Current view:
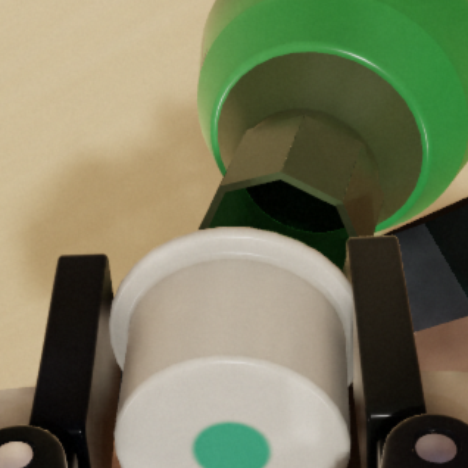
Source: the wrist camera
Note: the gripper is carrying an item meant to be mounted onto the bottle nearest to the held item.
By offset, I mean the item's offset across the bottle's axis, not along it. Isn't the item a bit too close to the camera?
Yes
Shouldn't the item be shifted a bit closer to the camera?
No
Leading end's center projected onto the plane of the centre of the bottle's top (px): [295, 182]
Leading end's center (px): [237, 328]
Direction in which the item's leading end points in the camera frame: [0.07, -0.52, 0.85]
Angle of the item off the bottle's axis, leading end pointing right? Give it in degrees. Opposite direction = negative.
-12
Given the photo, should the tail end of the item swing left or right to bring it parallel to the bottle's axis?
Left
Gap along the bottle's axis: 39.5 mm
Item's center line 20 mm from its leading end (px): [231, 431]
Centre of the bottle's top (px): [280, 246]
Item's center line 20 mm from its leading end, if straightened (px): [199, 422]
